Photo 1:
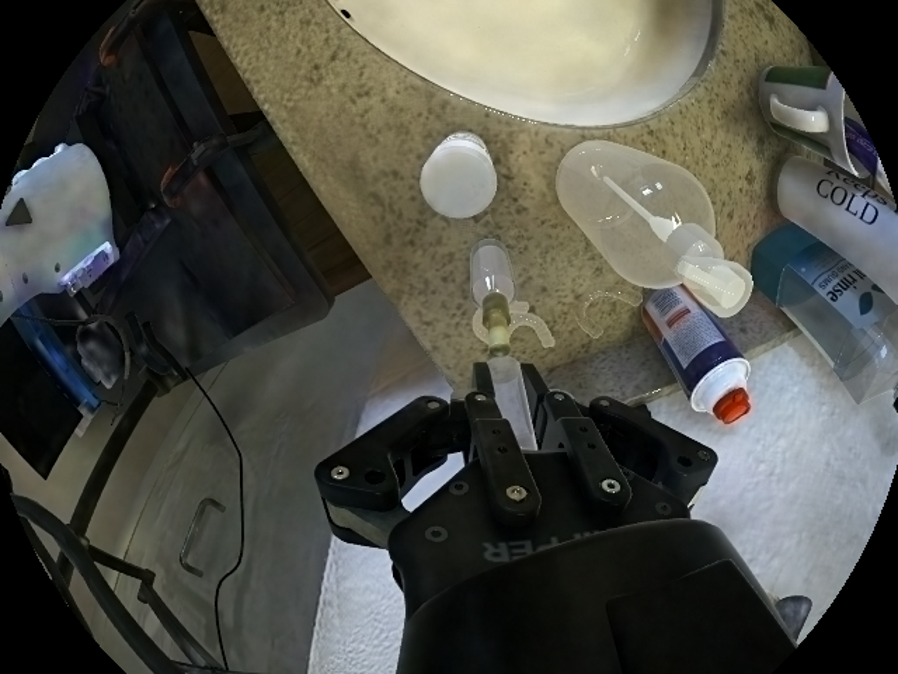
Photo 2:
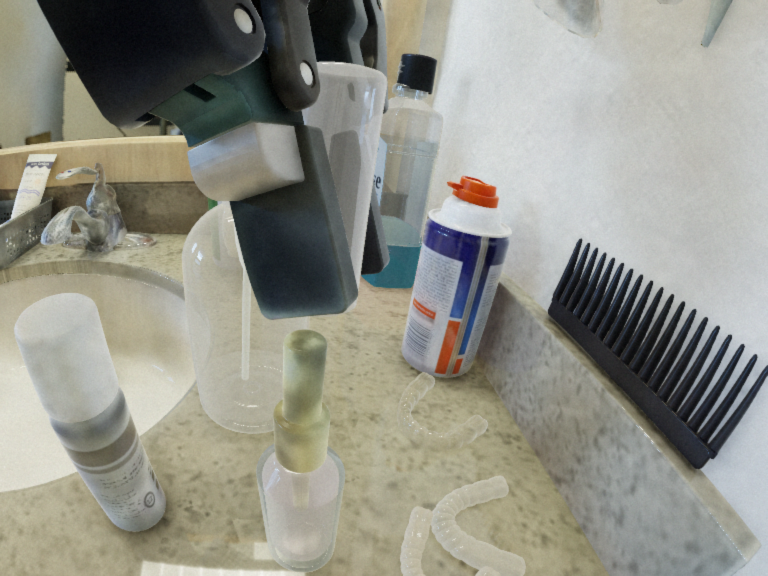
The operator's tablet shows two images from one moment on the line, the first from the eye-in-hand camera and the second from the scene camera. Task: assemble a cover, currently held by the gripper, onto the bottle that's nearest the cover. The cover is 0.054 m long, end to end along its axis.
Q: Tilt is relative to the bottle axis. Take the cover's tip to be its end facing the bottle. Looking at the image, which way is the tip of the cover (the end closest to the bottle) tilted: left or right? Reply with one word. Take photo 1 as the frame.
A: left

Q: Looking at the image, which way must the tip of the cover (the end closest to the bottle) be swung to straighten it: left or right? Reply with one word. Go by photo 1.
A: right

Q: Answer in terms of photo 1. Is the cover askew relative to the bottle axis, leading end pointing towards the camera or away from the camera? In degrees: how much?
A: away, 1°

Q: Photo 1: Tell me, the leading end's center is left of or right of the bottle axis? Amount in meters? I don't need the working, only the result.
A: left, 0.0002 m

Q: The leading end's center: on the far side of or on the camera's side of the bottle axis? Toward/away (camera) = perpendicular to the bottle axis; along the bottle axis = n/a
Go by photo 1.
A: far side

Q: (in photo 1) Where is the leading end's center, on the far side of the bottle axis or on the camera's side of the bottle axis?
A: far side
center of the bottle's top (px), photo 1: [499, 351]
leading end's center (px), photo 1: [501, 370]
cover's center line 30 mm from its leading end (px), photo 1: [508, 414]
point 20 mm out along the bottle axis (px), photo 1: [502, 377]
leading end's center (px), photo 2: [315, 297]
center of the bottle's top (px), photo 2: [305, 339]
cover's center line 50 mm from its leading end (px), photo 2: [337, 87]
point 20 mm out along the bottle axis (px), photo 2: [309, 271]
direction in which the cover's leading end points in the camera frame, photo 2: [-0.14, 0.92, 0.37]
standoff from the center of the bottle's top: 0.0133 m
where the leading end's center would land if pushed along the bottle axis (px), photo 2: [312, 341]
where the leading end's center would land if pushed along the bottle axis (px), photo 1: [499, 353]

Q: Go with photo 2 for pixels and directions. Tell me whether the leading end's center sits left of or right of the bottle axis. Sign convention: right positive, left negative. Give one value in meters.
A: 0.0018
